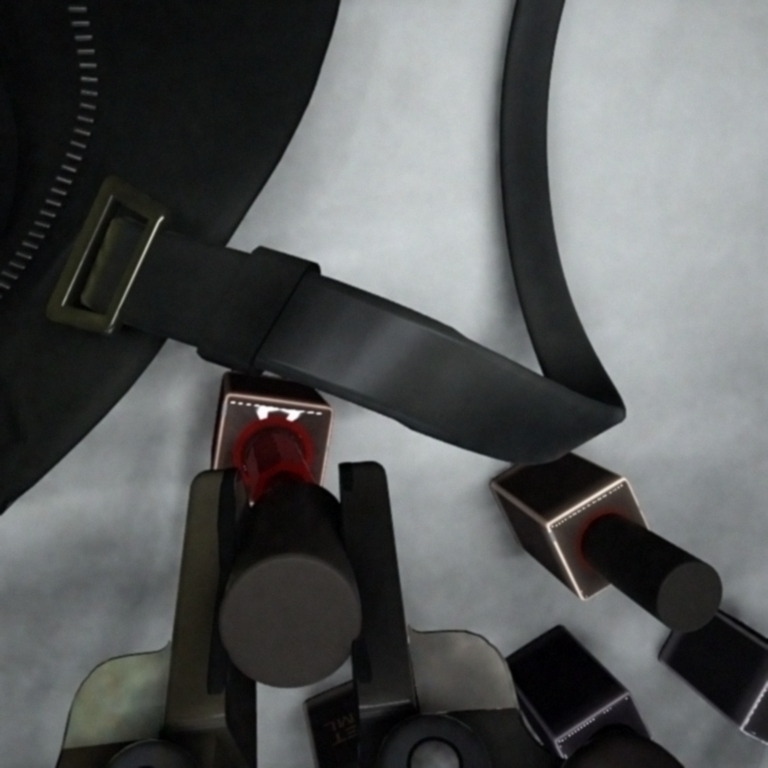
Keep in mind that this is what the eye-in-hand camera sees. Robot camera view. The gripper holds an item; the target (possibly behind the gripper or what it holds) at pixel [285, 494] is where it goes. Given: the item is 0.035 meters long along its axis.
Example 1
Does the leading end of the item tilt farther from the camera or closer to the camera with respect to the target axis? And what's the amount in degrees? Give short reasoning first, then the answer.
Leading end at (296, 529)
30 mm back along its center line: (291, 605)
If it were straight, that would be at (322, 609)
The difference has a component of 12.7 px closer to the camera
At about 7.41 px/mm, that's 12.7 / 7.41 = 1.7 mm
Its back end leans asin(1.7 / 30) = 3° that way, so its leading end points farther from the camera
Final answer: Farther, 3°
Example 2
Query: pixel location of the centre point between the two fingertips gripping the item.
(293, 502)
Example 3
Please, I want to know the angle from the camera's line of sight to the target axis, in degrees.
17°
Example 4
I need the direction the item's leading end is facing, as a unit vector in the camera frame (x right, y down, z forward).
[-0.10, -0.12, 0.99]
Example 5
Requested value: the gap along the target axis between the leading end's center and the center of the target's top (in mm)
20.7 mm
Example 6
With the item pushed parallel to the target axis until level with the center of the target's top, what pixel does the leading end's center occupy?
(285, 493)
